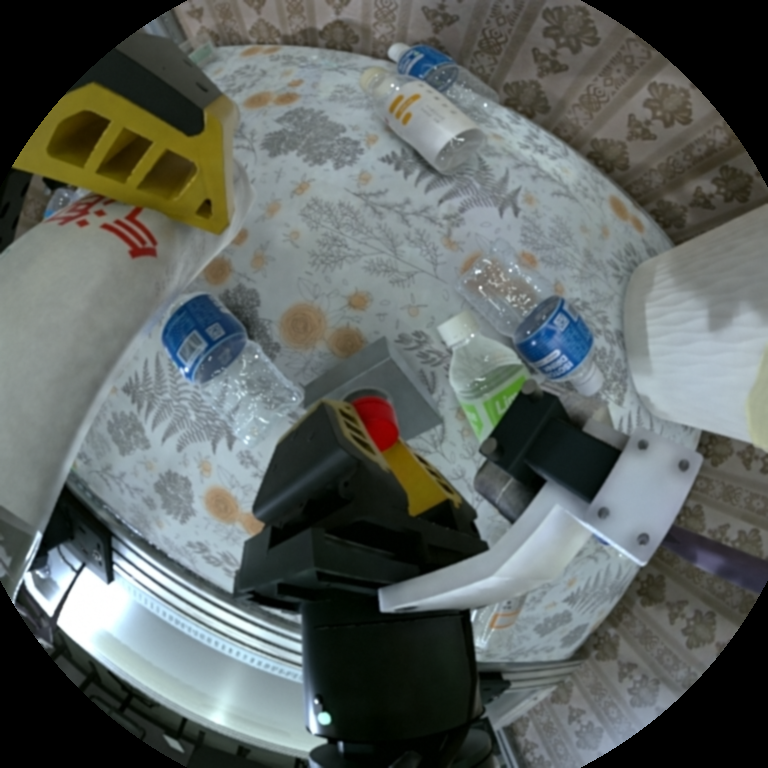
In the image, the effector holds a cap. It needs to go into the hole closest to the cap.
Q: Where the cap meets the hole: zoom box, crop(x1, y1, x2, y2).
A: crop(300, 350, 430, 480)
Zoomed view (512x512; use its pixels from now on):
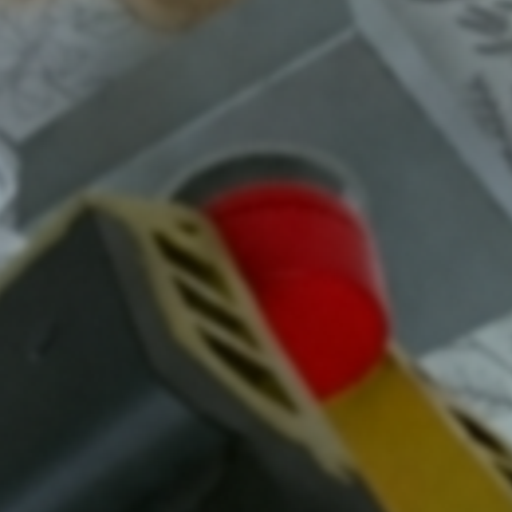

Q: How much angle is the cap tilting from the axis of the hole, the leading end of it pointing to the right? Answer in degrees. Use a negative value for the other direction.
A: 0

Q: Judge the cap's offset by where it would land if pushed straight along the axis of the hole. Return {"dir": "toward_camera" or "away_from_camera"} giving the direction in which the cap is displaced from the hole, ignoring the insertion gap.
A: {"dir": "toward_camera"}

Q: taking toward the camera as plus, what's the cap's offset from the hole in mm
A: +13 mm

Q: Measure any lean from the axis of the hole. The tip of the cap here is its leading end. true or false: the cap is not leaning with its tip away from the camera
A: false

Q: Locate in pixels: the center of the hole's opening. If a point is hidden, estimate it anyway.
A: (259, 225)

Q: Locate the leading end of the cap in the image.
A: (269, 261)

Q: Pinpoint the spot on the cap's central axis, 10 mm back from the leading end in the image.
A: (277, 312)

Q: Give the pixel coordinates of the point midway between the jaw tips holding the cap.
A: (253, 293)

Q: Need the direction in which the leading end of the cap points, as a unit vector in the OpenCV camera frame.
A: [-0.14, -0.62, 0.77]

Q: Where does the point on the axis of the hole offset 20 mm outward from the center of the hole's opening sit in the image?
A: (273, 321)

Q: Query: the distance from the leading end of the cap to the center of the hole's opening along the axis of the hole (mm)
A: 20

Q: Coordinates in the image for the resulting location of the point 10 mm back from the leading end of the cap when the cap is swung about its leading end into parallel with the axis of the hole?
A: (278, 315)

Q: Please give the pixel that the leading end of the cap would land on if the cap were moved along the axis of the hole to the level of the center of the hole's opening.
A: (256, 167)

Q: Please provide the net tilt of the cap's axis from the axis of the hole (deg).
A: 4
